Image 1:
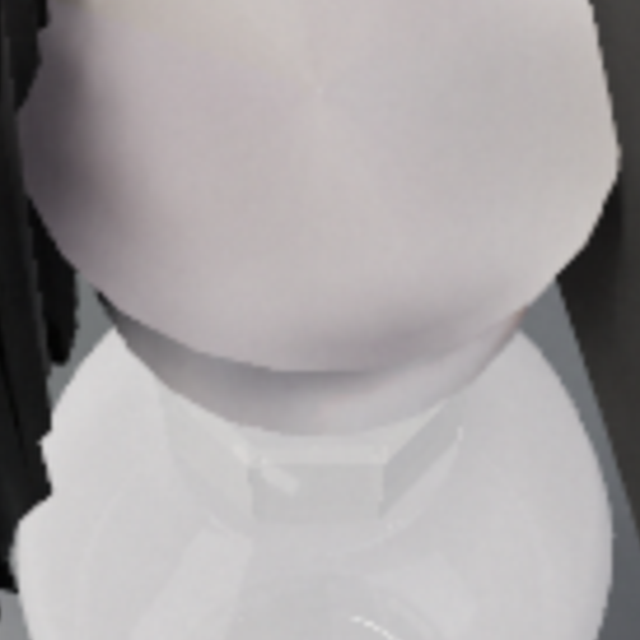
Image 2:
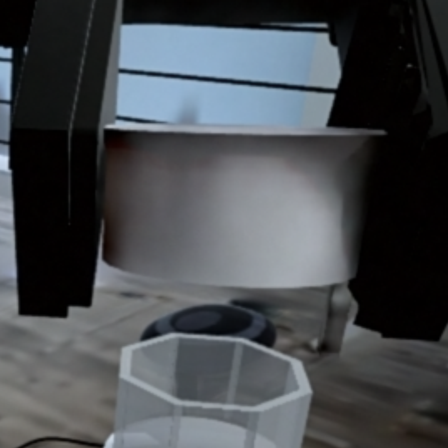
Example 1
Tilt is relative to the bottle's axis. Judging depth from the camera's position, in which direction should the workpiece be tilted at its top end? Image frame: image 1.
Away from the camera's position
